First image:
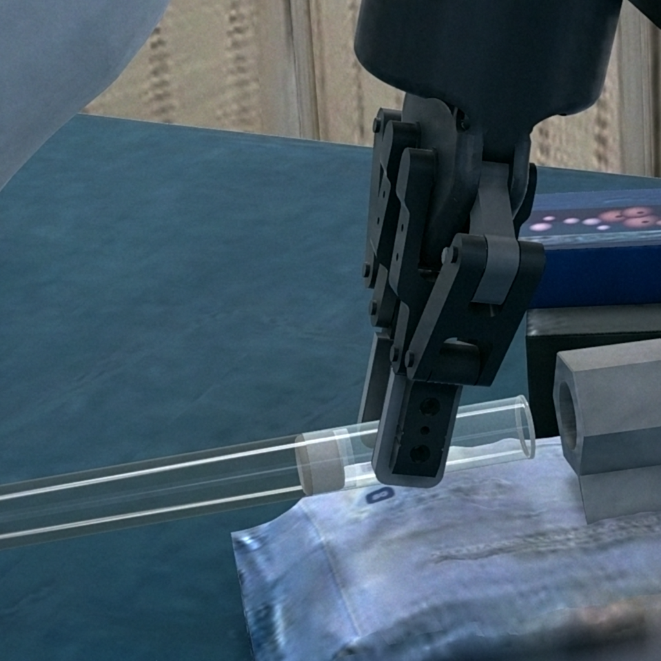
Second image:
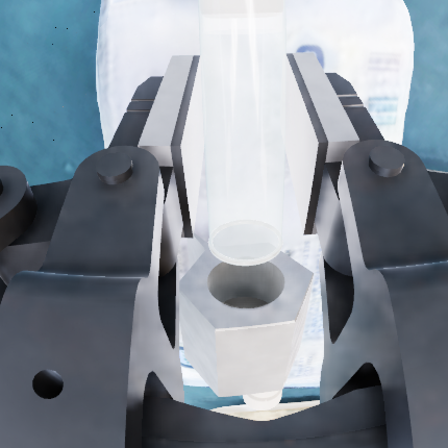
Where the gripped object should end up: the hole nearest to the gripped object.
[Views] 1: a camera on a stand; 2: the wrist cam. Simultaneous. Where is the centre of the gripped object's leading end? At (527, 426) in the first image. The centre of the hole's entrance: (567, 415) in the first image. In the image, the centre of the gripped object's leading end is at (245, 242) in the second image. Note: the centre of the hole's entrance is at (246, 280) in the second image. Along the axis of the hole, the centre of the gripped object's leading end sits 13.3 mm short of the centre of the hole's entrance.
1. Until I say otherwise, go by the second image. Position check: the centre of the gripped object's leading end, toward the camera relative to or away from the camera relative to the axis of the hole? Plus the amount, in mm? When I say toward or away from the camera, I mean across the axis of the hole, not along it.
Away, 2.0 mm
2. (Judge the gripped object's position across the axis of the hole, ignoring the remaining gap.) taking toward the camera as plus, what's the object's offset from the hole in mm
-2.0 mm
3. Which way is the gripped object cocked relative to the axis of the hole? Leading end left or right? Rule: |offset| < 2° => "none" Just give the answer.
none
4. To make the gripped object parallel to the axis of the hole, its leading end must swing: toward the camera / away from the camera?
Away
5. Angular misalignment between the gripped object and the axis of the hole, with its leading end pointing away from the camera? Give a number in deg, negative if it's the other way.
-2
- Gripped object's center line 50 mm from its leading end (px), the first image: (374, 453)
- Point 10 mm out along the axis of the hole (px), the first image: (537, 419)
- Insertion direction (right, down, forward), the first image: [0.99, -0.13, 0.11]
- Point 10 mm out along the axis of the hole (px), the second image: (246, 256)
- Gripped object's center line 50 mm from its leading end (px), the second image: (243, 64)
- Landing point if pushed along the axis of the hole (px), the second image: (245, 276)
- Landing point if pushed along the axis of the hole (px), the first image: (568, 421)
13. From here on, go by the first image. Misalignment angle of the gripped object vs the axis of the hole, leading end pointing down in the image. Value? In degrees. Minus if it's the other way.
-2
